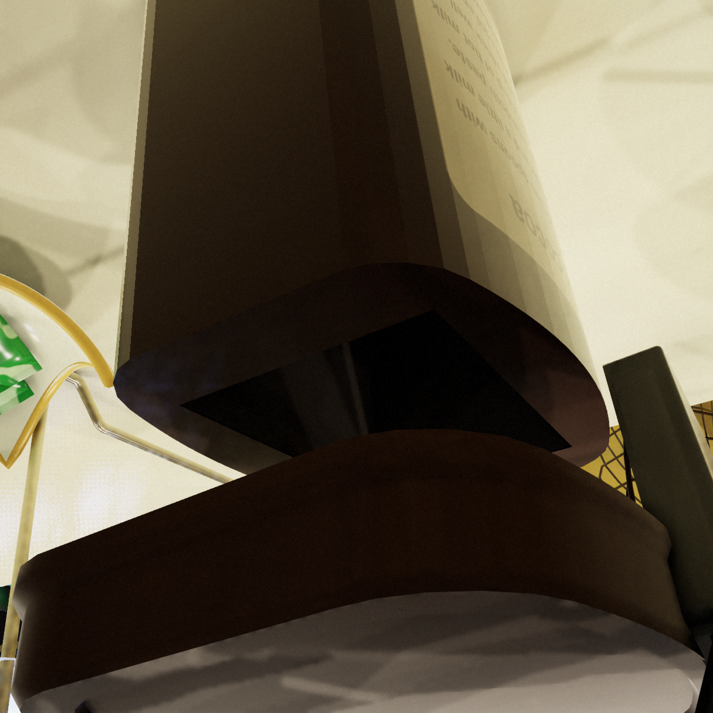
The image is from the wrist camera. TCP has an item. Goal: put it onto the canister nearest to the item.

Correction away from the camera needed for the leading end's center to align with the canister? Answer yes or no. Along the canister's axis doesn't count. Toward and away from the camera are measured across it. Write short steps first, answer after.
Leading end at x=425, y=622, canister at x=402, y=428
Gap along the axis ≈ 32.9 mm
Pushed straight on, it lands at x=396, y=402
Its miss has a component of 26.6 px towards the camera
Scale that way ≈ 2.43 px/mm
Offset = 26.6 / 2.43 = 10.9 mm
=> Yes
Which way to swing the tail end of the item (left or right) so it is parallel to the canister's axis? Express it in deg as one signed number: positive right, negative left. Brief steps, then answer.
Leading end at x=425, y=622
10 mm back along its center line: x=435, y=702
If it were straight, that would be at x=435, y=704
The difference has a component of 0.3 px left
At about 7.81 px/mm, that's 0.3 / 7.81 = 0.0 mm
Its tail end leans asin(0.0 / 10) = 0° that way
=> 0
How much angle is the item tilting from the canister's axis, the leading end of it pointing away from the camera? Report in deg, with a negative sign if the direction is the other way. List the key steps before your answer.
If it were straight, the item would be seen about 82° from end-on
It's seen about 74° from end-on
Its tail end leans 82 - 74 = 8° towards the camera, so its leading end points away from the camera
=> +8
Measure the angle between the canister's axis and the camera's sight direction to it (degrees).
68 degrees
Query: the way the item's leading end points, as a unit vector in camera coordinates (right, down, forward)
[-0.09, -0.78, 0.62]
